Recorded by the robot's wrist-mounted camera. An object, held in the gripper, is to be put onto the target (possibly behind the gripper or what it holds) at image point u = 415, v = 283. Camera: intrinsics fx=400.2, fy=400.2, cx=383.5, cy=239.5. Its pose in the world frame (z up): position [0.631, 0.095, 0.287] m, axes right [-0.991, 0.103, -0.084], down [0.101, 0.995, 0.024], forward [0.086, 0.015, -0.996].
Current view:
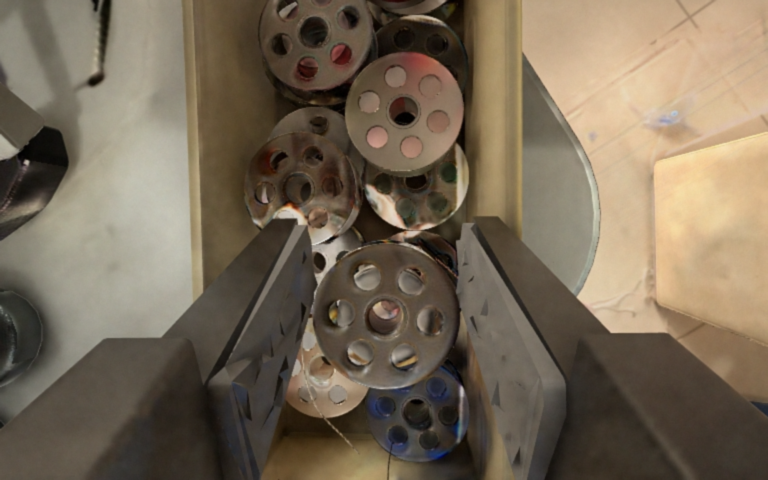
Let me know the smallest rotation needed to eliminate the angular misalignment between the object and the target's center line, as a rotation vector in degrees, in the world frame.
[2, 3, 0]
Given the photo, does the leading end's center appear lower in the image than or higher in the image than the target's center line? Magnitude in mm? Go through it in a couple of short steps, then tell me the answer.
Leading end at [386, 304], target at [415, 283]
Gap along the axis ≈ 18.3 mm
Pushed straight on, it lands at [392, 290]
Its miss has a component of 7.6 px down in the image
Scale that way ≈ 4.01 px/mm
Offset = 7.6 / 4.01 = 1.9 mm
Answer: 1.9 mm lower
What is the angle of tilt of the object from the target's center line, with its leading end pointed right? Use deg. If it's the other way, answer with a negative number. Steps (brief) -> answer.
Leading end at [386, 304]
10 mm back along its center line: [386, 316]
If it were straight, that would be at [382, 314]
The difference has a component of 3.6 px right
At about 5.58 px/mm, that's 3.6 / 5.58 = 0.6 mm
Its rear end leans asin(0.6 / 10) = 3° that way, so its leading end points left
Answer: -3
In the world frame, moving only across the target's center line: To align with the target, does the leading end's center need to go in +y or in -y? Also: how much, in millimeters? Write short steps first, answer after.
Move right ≈ 5.8 mm, along [-0.99, 0.10, 0.00]
Move down in the image ≈ -1.9 mm, along [0.10, 0.99, 0.00]
y: 5.8 × 0.1 + -1.9 × 0.99 = -1.3 mm
Answer: 1.3 mm -y
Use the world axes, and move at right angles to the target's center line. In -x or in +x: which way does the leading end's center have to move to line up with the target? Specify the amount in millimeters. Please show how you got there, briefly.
Move right ≈ 5.8 mm, along [-0.99, 0.10, 0.00]
Move down in the image ≈ -1.9 mm, along [0.10, 0.99, 0.00]
x: 5.8 × -0.99 + -1.9 × 0.1 = -5.9 mm
Answer: 5.9 mm -x
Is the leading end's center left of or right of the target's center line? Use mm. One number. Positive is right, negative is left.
-5.8
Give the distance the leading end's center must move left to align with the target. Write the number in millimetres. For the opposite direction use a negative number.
-5.8
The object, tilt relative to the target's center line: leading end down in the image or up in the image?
up
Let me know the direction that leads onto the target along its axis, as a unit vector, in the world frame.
[0.00, 0.00, -1.00]
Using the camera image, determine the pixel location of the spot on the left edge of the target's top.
[363, 282]
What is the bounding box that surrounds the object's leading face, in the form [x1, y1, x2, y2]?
[322, 239, 451, 366]
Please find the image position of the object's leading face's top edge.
[386, 239]
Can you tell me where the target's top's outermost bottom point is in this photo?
[415, 336]
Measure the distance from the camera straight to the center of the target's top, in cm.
10.0 cm
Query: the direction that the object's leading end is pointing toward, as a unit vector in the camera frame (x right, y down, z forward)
[0.02, -0.06, 1.00]
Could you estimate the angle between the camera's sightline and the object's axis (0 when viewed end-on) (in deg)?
13
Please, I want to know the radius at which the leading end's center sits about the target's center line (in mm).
6.1
